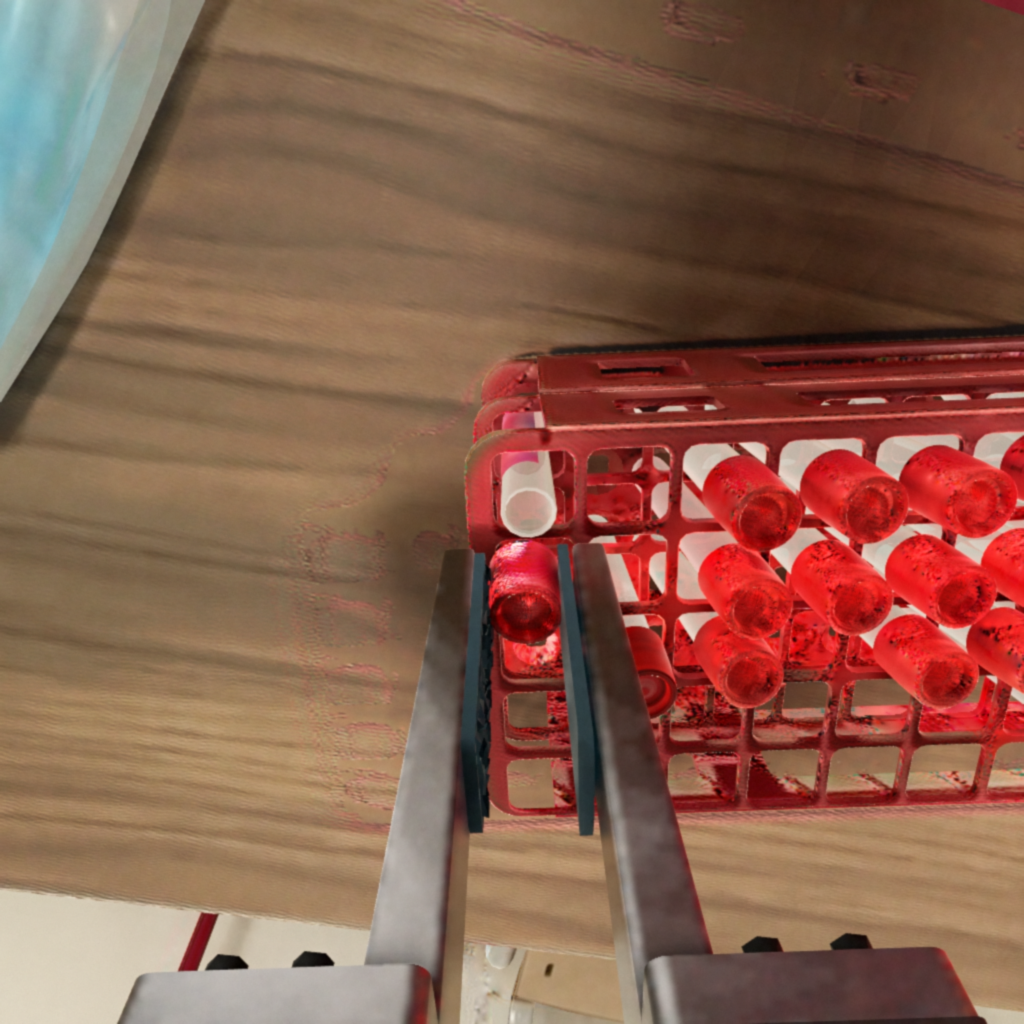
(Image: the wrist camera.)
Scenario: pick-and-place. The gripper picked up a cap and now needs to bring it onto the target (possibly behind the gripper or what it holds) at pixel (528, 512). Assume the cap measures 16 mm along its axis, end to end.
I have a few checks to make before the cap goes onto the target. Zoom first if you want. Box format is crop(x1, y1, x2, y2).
crop(390, 400, 670, 680)
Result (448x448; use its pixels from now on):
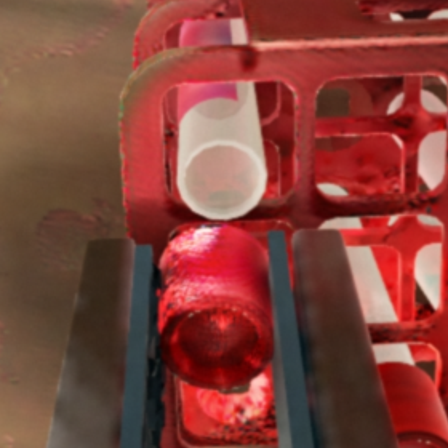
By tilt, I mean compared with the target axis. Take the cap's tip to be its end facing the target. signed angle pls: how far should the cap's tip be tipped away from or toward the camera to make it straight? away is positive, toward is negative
+4.8°
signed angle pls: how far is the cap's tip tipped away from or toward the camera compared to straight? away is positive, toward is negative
-4.8°
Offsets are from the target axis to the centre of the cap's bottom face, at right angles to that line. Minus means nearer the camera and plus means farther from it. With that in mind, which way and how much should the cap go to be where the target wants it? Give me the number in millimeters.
-12 mm
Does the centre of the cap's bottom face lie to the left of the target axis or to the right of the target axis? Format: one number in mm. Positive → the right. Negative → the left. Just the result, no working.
-1
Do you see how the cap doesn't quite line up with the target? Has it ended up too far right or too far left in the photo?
It's ended up too far left.
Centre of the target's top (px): (221, 179)
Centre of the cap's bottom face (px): (215, 271)
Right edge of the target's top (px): (267, 178)
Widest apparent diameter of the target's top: 91 px
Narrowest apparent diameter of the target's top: 82 px
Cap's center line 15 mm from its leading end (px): (217, 339)
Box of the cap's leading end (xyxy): [158, 222, 271, 317]
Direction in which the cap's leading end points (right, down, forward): [-0.01, -0.48, 0.88]
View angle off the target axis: 23.7°
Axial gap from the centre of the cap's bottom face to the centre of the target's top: 2 mm
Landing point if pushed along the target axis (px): (214, 265)
